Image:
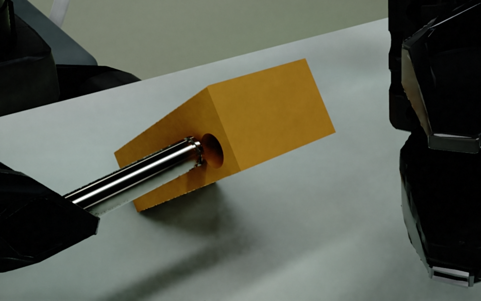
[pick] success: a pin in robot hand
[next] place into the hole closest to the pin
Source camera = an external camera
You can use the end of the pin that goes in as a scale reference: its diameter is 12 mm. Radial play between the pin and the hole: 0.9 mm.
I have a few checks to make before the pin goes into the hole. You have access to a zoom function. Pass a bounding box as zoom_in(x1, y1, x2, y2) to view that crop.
zoom_in(110, 70, 260, 220)
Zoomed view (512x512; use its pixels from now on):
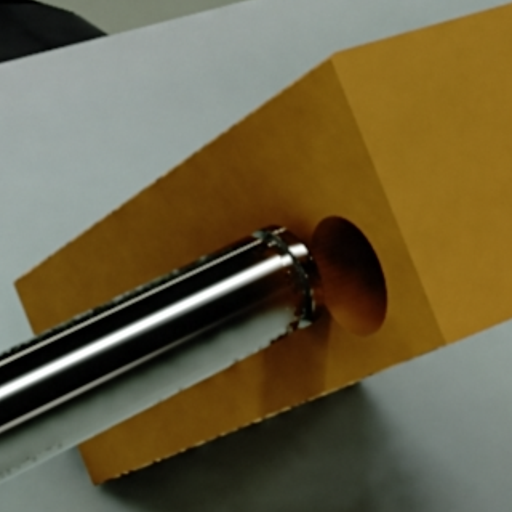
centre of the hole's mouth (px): (348,276)
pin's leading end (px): (294,272)
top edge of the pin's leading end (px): (272,223)
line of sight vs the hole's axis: 58°
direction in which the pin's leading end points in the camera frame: [0.75, -0.39, 0.53]

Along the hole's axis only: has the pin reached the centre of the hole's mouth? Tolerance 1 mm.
yes
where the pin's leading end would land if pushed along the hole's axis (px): (300,270)

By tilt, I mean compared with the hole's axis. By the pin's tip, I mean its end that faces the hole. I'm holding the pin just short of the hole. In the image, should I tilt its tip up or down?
Down

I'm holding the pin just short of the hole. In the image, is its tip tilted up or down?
Up

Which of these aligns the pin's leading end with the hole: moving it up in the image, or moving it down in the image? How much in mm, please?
2 mm down

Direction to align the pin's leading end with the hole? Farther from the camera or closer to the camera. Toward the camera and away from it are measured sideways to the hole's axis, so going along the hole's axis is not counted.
closer

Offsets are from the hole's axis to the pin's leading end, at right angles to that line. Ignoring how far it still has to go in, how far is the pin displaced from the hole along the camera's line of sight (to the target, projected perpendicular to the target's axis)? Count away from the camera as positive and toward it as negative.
+9 mm

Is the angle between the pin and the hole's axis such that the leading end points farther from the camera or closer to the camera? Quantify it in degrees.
2° closer

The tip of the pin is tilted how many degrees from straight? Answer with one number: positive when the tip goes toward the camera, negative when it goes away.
+2°
